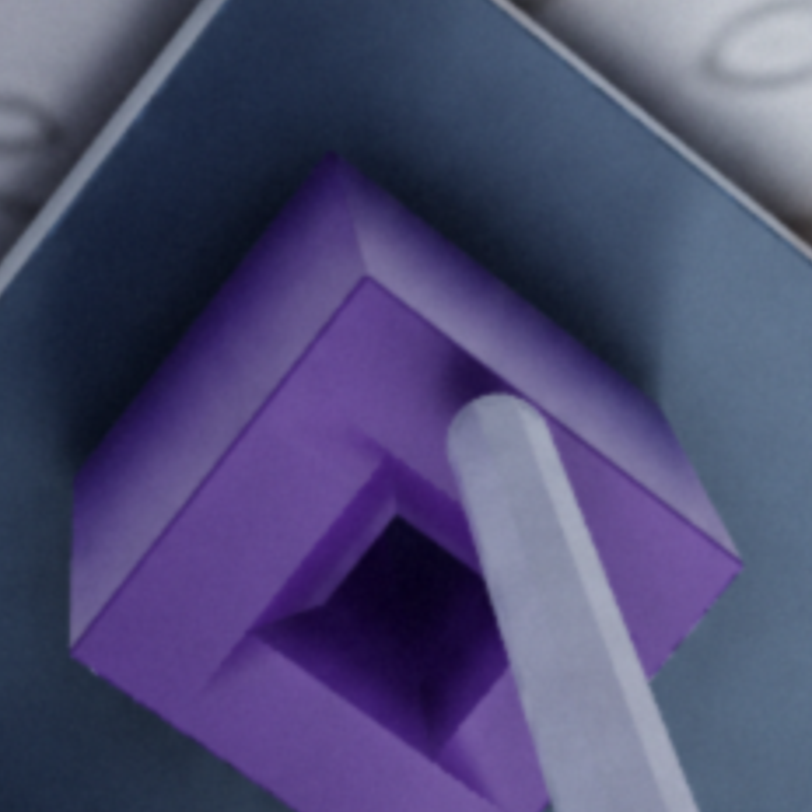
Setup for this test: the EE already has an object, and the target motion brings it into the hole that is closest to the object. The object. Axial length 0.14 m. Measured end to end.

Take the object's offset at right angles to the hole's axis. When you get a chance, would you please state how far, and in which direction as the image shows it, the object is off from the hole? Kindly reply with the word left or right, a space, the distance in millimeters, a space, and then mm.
right 6.9 mm

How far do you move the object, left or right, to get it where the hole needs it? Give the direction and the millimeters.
6.9 mm left

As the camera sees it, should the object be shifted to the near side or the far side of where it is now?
the far side

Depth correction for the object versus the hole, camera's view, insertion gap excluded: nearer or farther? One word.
farther

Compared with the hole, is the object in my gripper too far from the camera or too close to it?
It's too close to the camera.
